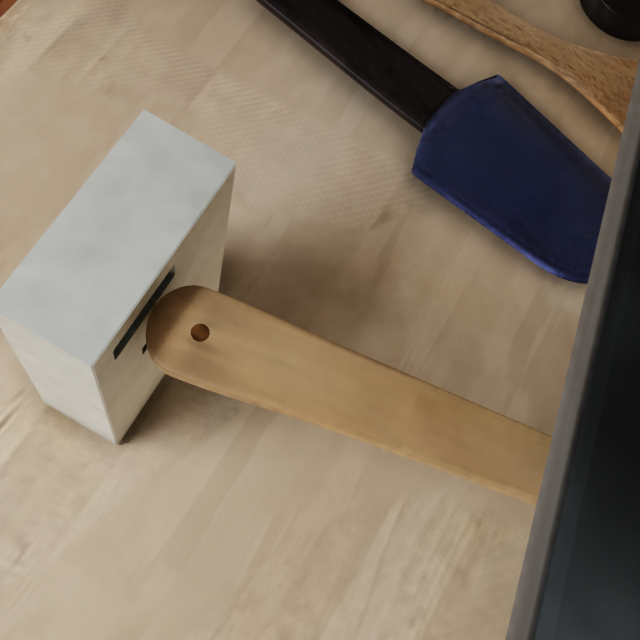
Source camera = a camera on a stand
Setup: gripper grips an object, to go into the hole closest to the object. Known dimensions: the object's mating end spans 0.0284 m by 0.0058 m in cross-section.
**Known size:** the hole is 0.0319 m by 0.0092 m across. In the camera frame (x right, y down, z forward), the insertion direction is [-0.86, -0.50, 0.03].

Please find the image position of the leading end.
(150, 316)

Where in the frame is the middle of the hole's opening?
(145, 311)

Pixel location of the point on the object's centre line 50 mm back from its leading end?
(306, 378)

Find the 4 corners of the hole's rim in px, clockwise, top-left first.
(175, 263), (174, 275), (114, 361), (112, 351)

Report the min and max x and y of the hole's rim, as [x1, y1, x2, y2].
[112, 263, 175, 361]

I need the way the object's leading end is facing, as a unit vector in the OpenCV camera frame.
[-0.92, -0.37, -0.07]

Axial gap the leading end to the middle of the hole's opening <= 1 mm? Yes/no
yes

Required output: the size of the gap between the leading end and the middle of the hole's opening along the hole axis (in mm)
0.8 mm

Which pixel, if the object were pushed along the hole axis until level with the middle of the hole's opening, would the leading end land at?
(148, 314)

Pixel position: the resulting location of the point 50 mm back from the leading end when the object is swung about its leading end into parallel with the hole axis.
(295, 401)

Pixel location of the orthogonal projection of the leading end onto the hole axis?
(147, 313)

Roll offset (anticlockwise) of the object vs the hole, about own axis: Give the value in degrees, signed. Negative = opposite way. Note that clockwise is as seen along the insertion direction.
1

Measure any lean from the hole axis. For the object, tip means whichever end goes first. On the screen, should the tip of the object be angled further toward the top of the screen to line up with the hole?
Yes

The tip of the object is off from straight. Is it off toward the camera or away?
toward

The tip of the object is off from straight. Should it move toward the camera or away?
away

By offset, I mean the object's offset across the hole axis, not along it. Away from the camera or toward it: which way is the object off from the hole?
away

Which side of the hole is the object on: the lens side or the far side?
the far side

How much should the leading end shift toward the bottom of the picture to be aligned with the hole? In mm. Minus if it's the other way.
-0.4
